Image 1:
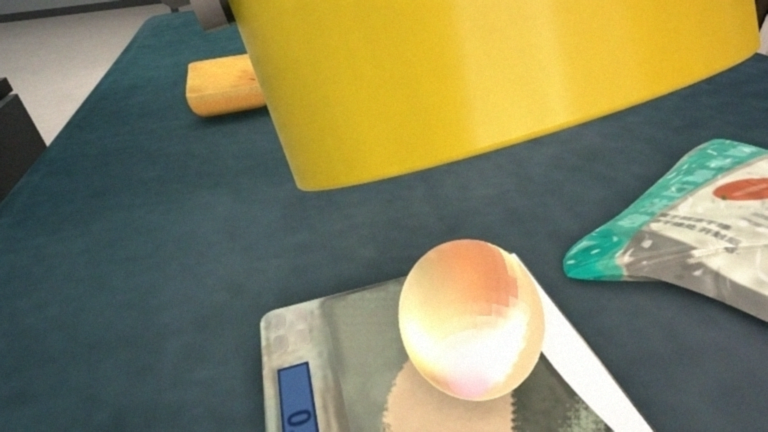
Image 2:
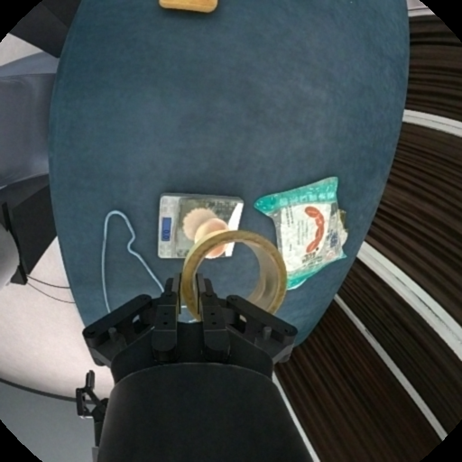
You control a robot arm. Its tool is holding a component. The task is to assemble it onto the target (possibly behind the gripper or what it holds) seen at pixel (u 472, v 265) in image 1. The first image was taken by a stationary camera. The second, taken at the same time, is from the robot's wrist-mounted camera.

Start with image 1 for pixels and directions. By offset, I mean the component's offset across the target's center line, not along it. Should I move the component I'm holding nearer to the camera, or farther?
I should move it farther.

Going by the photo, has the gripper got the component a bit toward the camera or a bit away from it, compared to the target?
A bit toward the camera, 2.1 mm.

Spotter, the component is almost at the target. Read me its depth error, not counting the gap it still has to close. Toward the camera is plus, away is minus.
+2.1 mm

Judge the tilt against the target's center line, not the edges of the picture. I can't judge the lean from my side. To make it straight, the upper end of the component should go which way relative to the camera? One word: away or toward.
toward

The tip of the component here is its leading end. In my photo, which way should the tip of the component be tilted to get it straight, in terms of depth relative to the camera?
Away from the camera

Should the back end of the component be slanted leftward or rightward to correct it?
It should be slanted rightward.

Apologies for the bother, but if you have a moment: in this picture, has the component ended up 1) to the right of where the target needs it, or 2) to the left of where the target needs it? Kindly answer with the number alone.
1

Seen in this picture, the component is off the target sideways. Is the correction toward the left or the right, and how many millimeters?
Toward the left, 2.9 mm
